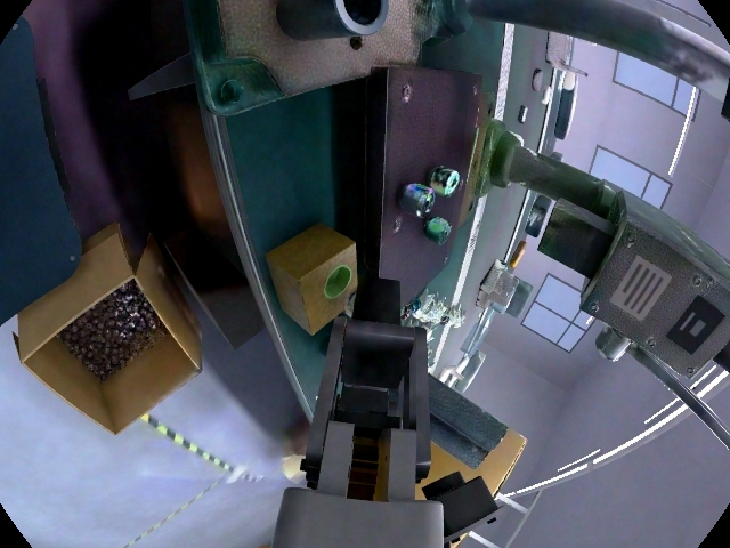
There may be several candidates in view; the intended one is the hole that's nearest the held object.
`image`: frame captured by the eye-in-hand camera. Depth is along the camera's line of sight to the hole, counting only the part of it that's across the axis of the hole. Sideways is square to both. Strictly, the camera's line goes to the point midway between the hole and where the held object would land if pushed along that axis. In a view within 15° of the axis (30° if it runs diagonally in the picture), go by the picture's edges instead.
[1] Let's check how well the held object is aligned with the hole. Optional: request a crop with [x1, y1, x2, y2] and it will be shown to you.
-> [280, 230, 400, 350]
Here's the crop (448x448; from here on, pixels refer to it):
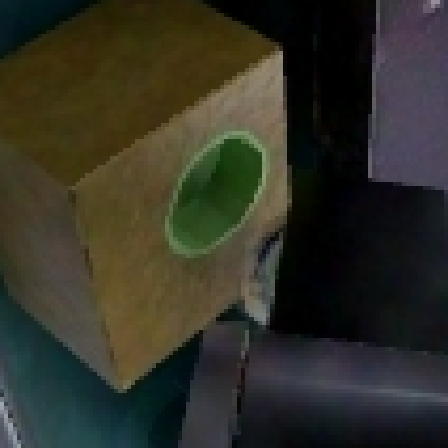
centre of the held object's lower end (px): (260, 250)
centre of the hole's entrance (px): (218, 194)
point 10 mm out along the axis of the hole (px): (261, 224)
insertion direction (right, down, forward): [-0.74, -0.45, 0.50]
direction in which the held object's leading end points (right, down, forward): [-0.78, -0.45, 0.44]
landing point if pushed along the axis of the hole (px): (216, 220)
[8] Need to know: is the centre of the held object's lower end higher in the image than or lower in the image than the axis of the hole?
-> lower
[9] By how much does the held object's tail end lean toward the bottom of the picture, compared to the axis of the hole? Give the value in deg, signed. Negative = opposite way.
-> -2
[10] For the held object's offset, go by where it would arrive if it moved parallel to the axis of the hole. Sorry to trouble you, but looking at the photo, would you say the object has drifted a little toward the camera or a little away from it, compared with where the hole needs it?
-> away
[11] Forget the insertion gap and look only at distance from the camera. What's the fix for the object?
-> Move it toward the camera.
